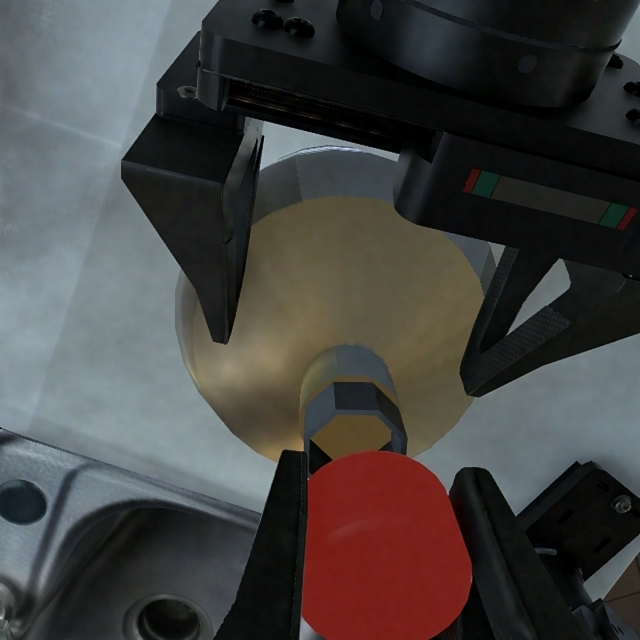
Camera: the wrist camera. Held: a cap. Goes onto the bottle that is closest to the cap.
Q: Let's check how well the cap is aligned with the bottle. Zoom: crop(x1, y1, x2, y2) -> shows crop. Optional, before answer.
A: crop(260, 350, 550, 640)
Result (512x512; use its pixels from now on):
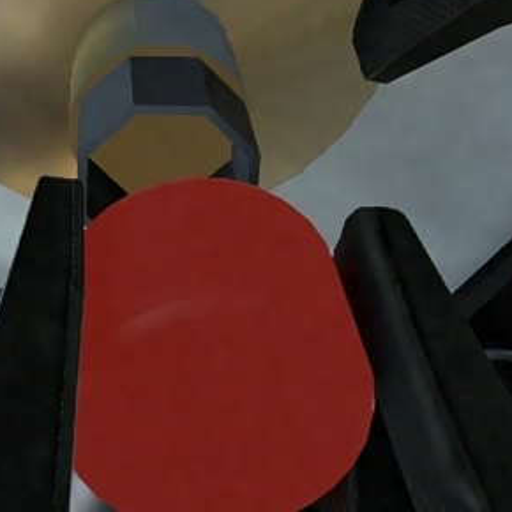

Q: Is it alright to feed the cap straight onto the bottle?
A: No. Swing the cap's tail end 4° toward the camera, pivoting on its leading end. Move the cap 2 mm left. Then push it straight on.
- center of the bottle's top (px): (167, 188)
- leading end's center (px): (195, 285)
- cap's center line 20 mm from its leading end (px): (216, 426)
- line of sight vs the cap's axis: 41°
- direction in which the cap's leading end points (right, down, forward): [-0.02, -0.37, 0.93]

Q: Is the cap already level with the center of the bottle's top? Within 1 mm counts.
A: no
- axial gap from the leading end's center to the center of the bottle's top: 21 mm
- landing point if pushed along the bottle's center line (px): (180, 187)
